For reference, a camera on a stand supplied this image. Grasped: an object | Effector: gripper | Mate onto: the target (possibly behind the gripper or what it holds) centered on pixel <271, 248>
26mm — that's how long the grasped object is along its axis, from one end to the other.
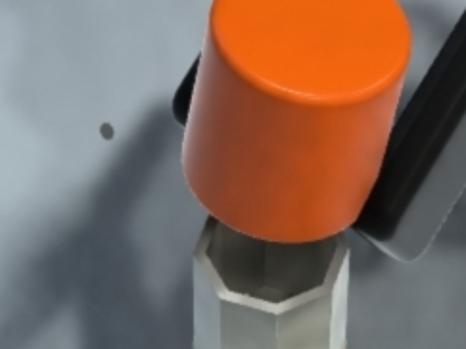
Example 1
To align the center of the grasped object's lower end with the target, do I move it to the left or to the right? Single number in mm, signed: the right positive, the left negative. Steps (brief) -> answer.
Leading end at (277, 171), target at (271, 248)
Gap along the axis ≈ 3.8 mm
Pushed straight on, it lands at (277, 188)
Its miss has a component of 5.1 px to the right
Scale that way ≈ 8.08 px/mm
Offset = 5.1 / 8.08 = 0.6 mm
So: -0.6
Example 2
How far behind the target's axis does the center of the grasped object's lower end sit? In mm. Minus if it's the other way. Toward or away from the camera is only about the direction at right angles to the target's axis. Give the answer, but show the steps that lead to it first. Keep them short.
Leading end at (277, 171), target at (271, 248)
Gap along the axis ≈ 3.8 mm
Pushed straight on, it lands at (277, 188)
Its miss has a component of 59.6 px away from the viewer
Scale that way ≈ 6.69 px/mm
Offset = 59.6 / 6.69 = 8.9 mm
So: 8.9
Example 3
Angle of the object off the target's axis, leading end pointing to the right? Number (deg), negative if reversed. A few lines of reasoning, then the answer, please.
Leading end at (277, 171)
20 mm back along its center line: (303, 61)
If it were straight, that would be at (280, 75)
The difference has a component of 23.1 px to the right
At about 8.37 px/mm, that's 23.1 / 8.37 = 2.8 mm
Its rear end leans asin(2.8 / 20) = 8° that way, so its leading end points to the left
So: -8
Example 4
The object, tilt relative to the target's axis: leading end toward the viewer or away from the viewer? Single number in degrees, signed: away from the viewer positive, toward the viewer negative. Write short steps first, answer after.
Leading end at (277, 171)
20 mm back along its center line: (303, 61)
If it were straight, that would be at (280, 75)
The difference has a component of 16.1 px away from the viewer
At about 6.75 px/mm, that's 16.1 / 6.75 = 2.4 mm
Its rear end leans asin(2.4 / 20) = 7° that way, so its leading end points toward the viewer
So: -7
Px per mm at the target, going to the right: 8.1
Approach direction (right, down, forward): [-0.03, 0.54, 0.84]
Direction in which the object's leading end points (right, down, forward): [-0.17, 0.63, 0.76]
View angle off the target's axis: 34°
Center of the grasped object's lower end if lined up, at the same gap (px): (271, 230)
